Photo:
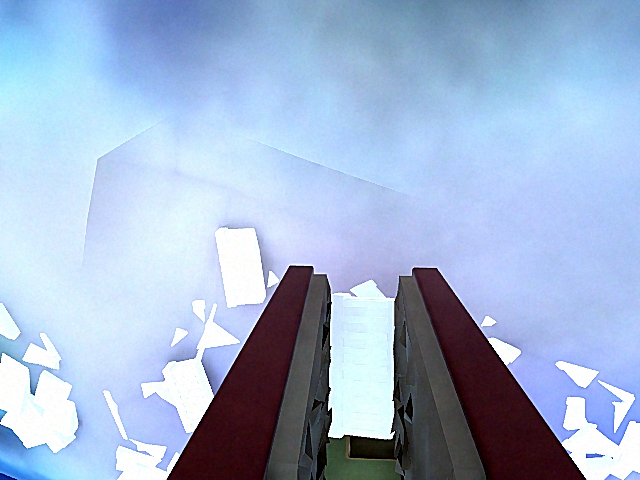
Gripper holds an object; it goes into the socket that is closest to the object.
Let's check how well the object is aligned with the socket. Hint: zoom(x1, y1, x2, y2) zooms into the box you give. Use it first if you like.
zoom(160, 180, 460, 480)
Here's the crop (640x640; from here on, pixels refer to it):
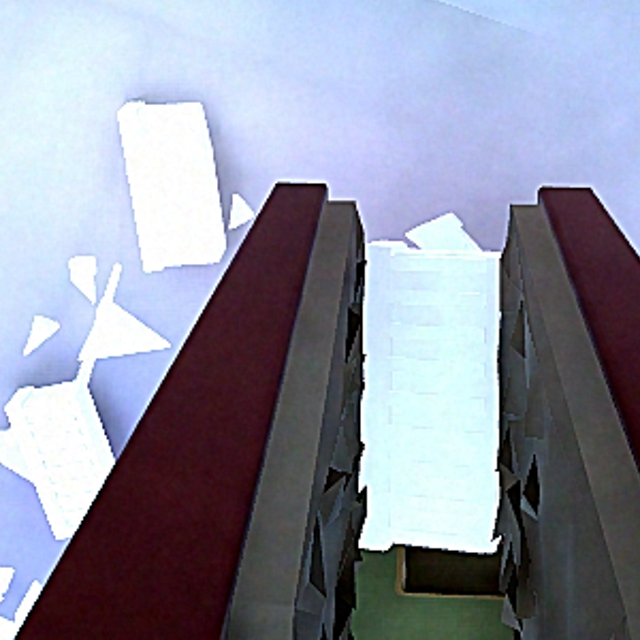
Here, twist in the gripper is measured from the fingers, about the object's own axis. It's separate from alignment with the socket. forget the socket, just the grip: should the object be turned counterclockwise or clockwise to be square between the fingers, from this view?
counterclockwise
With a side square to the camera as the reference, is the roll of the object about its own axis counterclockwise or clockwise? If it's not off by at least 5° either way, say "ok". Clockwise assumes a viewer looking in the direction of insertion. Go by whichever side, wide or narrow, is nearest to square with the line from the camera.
clockwise
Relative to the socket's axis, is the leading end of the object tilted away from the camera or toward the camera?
toward
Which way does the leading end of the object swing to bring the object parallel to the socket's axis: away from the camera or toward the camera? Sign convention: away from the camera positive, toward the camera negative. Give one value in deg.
19
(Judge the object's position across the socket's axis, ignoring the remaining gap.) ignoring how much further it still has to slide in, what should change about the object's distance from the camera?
make it farther
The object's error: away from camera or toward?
Toward the camera.
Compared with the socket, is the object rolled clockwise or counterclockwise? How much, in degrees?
11° clockwise
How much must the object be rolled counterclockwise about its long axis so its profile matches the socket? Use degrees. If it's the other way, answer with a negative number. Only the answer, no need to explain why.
11
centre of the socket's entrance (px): [469, 568]
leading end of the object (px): [430, 545]
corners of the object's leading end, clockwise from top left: [372, 525], [504, 540], [495, 566], [353, 549]
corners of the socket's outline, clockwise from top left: [404, 541], [533, 545], [541, 597], [401, 592]
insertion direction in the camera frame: [0.03, 0.96, 0.27]
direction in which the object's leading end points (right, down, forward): [-0.02, 1.00, -0.05]
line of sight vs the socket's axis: 51°
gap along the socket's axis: 8.6 mm
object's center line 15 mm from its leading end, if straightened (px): [427, 346]
